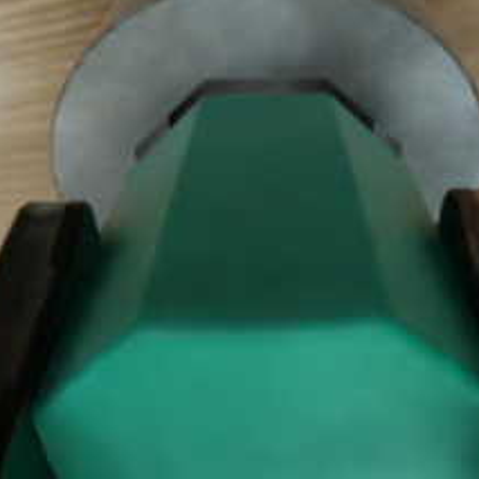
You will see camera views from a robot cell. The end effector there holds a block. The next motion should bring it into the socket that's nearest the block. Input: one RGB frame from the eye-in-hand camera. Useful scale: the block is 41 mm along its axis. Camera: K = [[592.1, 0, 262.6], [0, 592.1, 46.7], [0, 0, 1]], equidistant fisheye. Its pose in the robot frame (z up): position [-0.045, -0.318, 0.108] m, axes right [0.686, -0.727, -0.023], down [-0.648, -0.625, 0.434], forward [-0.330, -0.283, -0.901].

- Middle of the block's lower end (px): x=269, y=222
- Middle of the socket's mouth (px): x=268, y=191
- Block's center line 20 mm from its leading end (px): x=269, y=324
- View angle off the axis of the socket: 40°
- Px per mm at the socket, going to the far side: 5.3
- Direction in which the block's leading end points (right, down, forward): [0.01, -0.27, 0.96]
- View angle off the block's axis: 33°
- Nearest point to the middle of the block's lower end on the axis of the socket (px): x=267, y=231
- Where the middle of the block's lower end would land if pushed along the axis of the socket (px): x=270, y=183
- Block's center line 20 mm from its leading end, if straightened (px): x=266, y=345
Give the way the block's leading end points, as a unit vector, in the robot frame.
[-0.14, -0.11, -0.98]
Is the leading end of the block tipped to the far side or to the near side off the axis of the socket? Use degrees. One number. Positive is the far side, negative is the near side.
10
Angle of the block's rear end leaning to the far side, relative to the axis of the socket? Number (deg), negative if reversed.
-10
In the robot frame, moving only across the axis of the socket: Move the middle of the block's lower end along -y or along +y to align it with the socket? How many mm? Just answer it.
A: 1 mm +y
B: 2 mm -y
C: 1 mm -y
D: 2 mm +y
C
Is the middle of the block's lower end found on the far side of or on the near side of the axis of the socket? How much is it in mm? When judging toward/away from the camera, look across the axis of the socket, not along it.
2 mm to the near side
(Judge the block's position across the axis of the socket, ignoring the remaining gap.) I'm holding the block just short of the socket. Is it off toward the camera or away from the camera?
It's off toward the camera.
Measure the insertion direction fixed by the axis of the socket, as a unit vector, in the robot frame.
[0.00, 0.00, -1.00]
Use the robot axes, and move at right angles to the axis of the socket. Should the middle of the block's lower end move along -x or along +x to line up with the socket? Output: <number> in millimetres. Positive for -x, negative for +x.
1
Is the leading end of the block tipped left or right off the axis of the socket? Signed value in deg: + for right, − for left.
-1
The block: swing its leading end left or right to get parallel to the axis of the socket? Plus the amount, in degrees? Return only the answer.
1° right
